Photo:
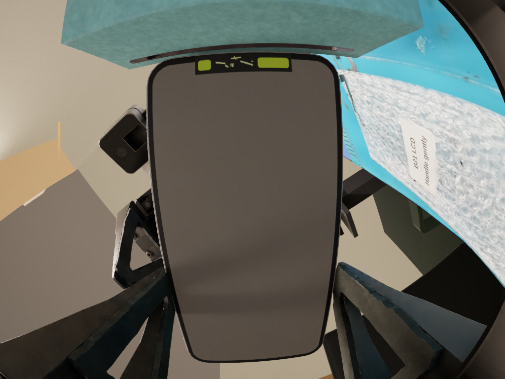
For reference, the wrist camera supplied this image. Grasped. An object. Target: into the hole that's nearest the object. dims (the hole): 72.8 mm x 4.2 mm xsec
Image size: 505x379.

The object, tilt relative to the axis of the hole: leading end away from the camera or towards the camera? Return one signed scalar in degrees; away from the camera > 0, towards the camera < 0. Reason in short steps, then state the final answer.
If it were straight, the object would be seen about 72° from end-on
It's seen about 66° from end-on
Its rear end leans 72 - 66 = 6° towards the camera, so its leading end points away from the camera
So: 6

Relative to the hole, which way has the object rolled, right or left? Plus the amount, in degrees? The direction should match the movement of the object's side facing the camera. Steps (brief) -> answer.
Across its leading end, its midline runs from (159, 60) to (324, 55)
Matched to the hole, that would run from (160, 61) to (325, 54)
So it's rolled about 1° right
So: right, 1°

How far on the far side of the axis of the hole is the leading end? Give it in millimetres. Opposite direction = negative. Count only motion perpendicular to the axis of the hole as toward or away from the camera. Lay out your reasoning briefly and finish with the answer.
Leading end at (242, 52), hole at (241, 46)
Gap along the axis ≈ 2.6 mm
Pushed straight in, it lands at (242, 45)
Its miss has a component of 0.1 px towards the camera
Scale that way ≈ 0.87 px/mm
Offset = 0.1 / 0.87 = 0.1 mm
So: -0.1

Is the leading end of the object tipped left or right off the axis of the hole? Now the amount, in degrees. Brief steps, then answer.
Leading end at (242, 52)
50 mm back along its center line: (248, 188)
If it were straight, that would be at (249, 185)
The difference has a component of 1.7 px left
At about 2.72 px/mm, that's 1.7 / 2.72 = 0.6 mm
Its rear end leans asin(0.6 / 50) = 1° that way, so its leading end points right
So: right, 1°
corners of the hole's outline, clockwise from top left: (144, 57), (338, 47), (334, 50), (149, 60)
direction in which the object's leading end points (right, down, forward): [-0.04, -0.98, -0.19]
